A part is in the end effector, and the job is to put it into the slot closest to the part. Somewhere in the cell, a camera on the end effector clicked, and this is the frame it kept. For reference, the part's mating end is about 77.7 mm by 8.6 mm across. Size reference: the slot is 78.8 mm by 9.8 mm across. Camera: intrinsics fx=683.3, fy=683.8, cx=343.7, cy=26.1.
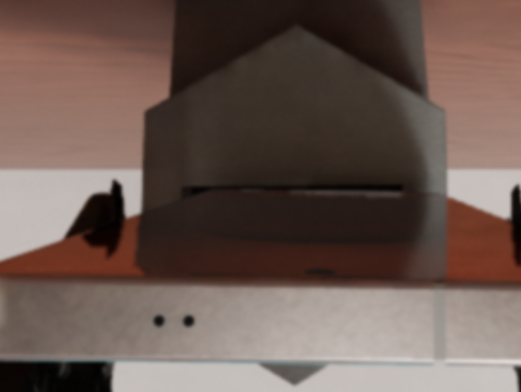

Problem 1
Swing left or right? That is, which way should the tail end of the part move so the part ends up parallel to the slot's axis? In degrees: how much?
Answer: 0 deg
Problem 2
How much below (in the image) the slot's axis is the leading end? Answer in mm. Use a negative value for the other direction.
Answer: 0
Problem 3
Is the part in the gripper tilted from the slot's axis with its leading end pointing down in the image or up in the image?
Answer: down
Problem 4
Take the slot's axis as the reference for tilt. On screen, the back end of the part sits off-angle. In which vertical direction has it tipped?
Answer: Up
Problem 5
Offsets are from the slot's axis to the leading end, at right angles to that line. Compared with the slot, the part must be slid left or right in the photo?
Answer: Left
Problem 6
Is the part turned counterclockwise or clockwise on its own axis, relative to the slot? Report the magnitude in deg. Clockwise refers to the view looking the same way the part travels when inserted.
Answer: 1 deg clockwise
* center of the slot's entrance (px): [295, 200]
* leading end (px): [324, 203]
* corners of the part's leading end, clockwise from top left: [215, 188], [434, 191], [434, 218], [213, 214]
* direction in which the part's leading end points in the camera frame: [-0.02, 0.18, 0.98]
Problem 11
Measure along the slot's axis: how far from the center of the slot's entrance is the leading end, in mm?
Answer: Hard to tell from nearly end-on: roughly 0 to 21 mm. A look from the side would settle it.
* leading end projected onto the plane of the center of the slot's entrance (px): [324, 201]
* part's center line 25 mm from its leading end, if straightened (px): [324, 214]
